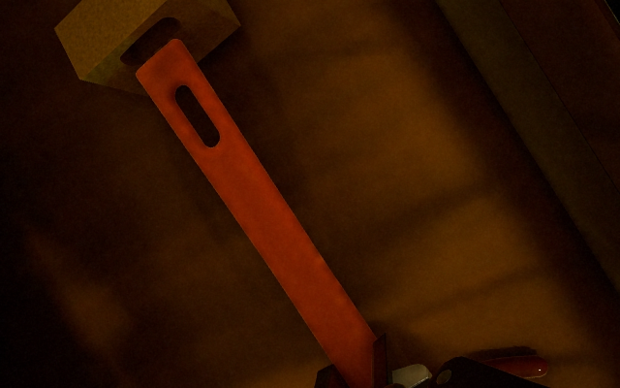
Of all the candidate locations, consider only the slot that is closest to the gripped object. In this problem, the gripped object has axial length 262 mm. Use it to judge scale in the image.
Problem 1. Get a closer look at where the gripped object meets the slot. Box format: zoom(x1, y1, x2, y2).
zoom(0, 0, 300, 300)
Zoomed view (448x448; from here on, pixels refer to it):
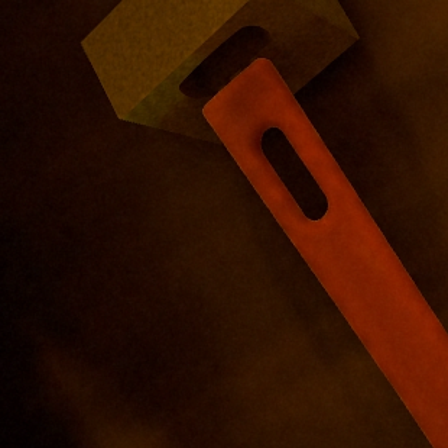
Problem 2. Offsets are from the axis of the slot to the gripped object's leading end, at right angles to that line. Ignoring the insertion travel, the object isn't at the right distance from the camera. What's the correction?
Move it farther from the camera.
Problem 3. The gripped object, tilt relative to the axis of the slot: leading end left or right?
Left
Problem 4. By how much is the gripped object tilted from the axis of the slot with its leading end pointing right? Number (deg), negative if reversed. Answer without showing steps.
-5
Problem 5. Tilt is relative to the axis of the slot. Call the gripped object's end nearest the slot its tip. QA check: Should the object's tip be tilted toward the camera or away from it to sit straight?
The tip should be tilted 10° away from the camera.
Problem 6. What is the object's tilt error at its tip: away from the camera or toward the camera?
The tip is off by 10° toward the camera.
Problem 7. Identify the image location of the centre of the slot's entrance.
[224, 62]
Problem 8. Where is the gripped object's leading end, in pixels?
[232, 82]
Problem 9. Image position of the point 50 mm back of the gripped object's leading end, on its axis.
[342, 249]
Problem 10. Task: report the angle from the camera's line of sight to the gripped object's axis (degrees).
69°
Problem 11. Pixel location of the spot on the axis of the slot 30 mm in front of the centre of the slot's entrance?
[275, 156]
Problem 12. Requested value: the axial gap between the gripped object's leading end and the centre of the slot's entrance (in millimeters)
10.3 mm
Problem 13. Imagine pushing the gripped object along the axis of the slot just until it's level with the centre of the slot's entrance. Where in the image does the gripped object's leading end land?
[214, 49]
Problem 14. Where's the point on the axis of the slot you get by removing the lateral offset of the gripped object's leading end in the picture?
[241, 94]
